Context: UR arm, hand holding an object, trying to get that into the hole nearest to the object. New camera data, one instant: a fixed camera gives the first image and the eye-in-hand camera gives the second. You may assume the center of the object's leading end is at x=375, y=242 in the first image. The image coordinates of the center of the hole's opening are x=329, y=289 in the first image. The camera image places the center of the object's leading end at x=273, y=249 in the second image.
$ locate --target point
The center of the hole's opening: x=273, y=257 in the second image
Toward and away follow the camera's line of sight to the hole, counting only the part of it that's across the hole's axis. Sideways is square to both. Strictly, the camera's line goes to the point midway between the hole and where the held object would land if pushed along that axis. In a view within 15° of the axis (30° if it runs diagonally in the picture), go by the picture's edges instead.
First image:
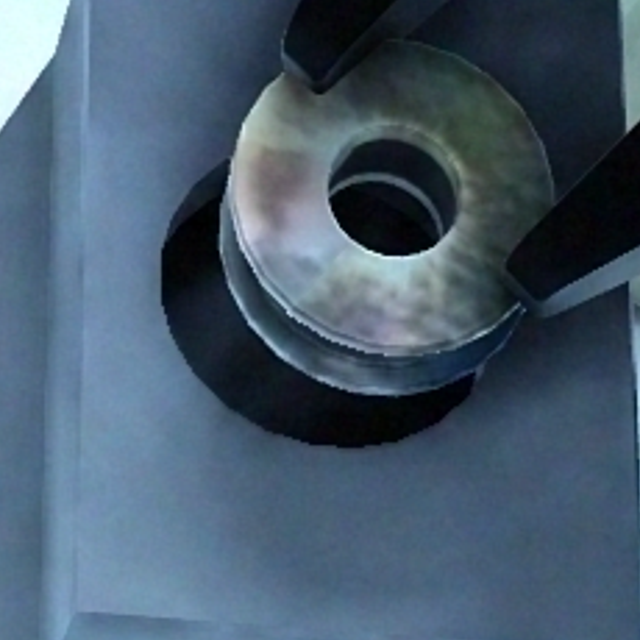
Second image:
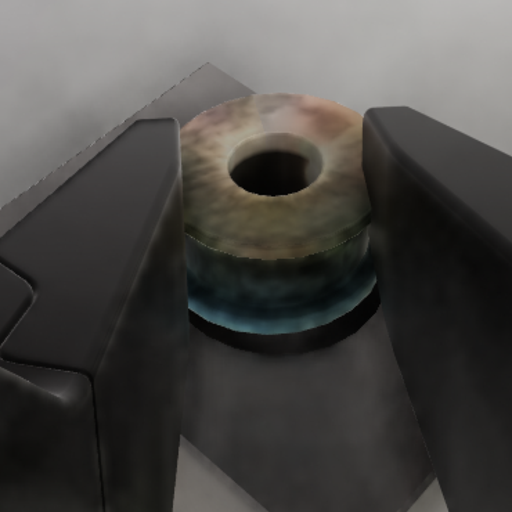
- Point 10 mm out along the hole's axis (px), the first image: x=357, y=228
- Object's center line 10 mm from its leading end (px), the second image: x=268, y=176
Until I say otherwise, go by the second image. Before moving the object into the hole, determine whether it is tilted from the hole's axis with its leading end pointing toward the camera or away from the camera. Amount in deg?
Toward, 5°
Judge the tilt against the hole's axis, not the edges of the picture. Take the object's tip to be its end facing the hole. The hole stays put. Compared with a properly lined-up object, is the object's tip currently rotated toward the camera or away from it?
The tip is rotated 5° toward the camera.
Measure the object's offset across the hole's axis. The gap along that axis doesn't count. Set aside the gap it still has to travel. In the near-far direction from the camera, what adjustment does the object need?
Move it farther from the camera.
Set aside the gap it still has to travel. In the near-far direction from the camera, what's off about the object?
It's too near the camera.
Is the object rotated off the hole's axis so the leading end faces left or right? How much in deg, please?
Right, 7°
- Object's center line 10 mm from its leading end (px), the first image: x=404, y=199
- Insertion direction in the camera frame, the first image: [-0.10, 0.44, 0.89]
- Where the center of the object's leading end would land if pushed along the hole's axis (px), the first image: x=362, y=272
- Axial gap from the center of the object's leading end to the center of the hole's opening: 5 mm
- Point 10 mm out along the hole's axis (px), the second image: x=279, y=194
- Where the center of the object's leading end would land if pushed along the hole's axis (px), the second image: x=270, y=278
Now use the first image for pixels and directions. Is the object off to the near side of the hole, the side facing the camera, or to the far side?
far
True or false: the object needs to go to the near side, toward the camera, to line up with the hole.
True
